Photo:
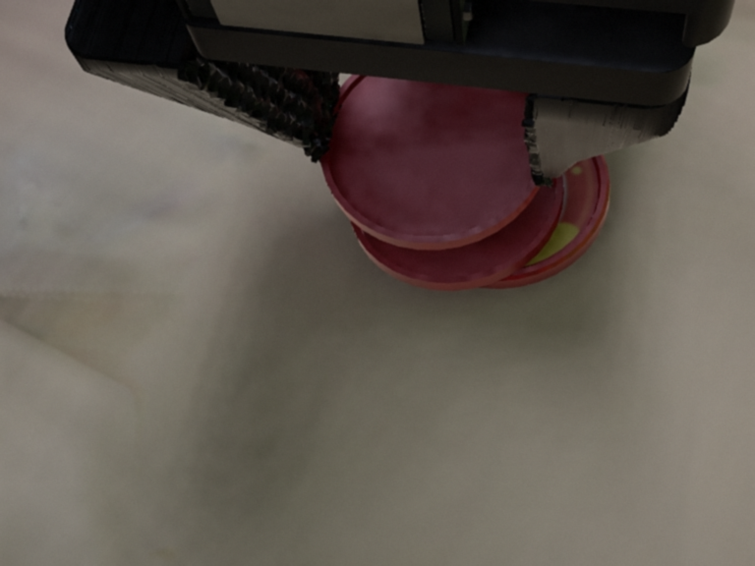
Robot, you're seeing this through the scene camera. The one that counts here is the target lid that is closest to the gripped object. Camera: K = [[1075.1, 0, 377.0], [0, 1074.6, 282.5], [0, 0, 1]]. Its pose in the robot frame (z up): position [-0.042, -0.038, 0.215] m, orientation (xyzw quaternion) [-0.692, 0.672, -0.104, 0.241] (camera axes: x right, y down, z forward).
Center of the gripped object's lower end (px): [435, 146]
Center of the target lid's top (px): [453, 187]
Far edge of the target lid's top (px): [434, 103]
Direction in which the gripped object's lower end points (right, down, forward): [0.15, 0.37, 0.92]
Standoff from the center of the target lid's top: 15.3 mm
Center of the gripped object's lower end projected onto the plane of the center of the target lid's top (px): [444, 185]
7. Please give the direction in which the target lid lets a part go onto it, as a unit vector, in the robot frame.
[0.00, 0.00, -1.00]
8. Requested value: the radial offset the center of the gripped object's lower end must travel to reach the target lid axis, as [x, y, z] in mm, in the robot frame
[-0.6, -2.1, 0.0]
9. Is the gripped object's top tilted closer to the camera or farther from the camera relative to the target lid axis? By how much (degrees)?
7° closer
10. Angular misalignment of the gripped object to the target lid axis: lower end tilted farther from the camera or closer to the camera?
Farther
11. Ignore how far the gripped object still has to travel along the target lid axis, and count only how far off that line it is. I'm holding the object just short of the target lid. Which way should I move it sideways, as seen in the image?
Right.
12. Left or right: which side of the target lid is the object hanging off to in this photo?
left
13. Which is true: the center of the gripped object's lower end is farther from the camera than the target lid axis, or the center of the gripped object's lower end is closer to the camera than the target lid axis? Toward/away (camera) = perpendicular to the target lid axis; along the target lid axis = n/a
Farther
